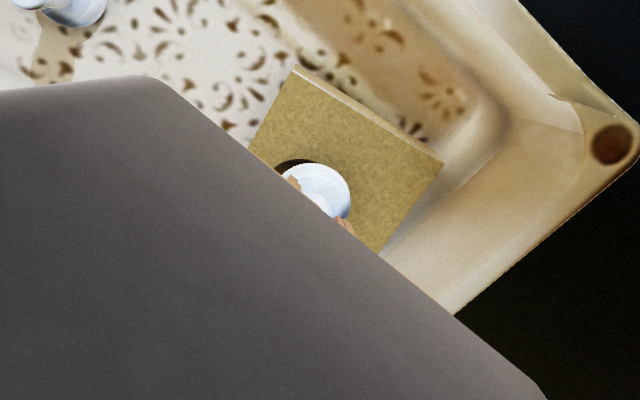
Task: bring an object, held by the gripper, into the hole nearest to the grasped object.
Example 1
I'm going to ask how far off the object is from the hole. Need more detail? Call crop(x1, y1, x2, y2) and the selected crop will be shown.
crop(200, 110, 400, 310)
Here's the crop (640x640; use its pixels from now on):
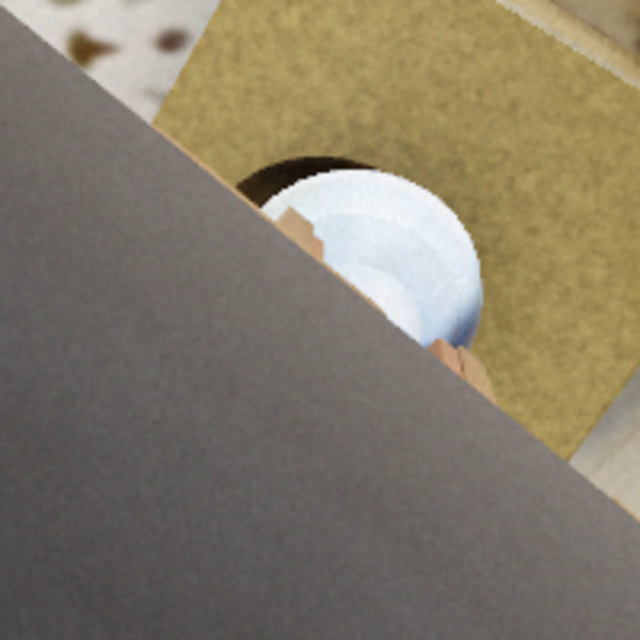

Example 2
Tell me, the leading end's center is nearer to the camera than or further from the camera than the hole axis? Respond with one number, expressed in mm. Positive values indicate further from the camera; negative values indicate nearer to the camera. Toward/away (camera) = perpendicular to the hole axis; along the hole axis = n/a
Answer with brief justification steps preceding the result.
Leading end at (356, 288), hole at (321, 278)
Gap along the axis ≈ 18.8 mm
Pushed straight in, it lands at (361, 240)
Its miss has a component of 43.0 px nearer to the camera
Scale that way ≈ 6.35 px/mm
Offset = 43.0 / 6.35 = 6.8 mm
Answer: -6.8

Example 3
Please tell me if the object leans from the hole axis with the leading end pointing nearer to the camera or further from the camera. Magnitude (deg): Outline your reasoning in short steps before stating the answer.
Leading end at (356, 288)
10 mm back along its center line: (352, 318)
If it were straight, that would be at (353, 317)
The difference has a component of 1.2 px further from the camera
At about 7.17 px/mm, that's 1.2 / 7.17 = 0.2 mm
Its tail end leans asin(0.2 / 10) = 1° that way, so its leading end points nearer to the camera
Answer: nearer, 1°

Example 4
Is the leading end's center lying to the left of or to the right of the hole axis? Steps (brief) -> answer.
Leading end at (356, 288), hole at (321, 278)
Gap along the axis ≈ 18.8 mm
Pushed straight in, it lands at (361, 240)
Its miss has a component of 34.2 px to the right
Scale that way ≈ 6.8 px/mm
Offset = 34.2 / 6.8 = 5.0 mm
Answer: right
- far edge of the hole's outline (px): (305, 392)
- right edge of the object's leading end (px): (479, 306)
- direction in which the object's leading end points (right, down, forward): [0.03, -0.39, 0.92]
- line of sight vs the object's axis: 23°
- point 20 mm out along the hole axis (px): (312, 332)
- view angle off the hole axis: 22°
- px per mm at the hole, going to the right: 6.8
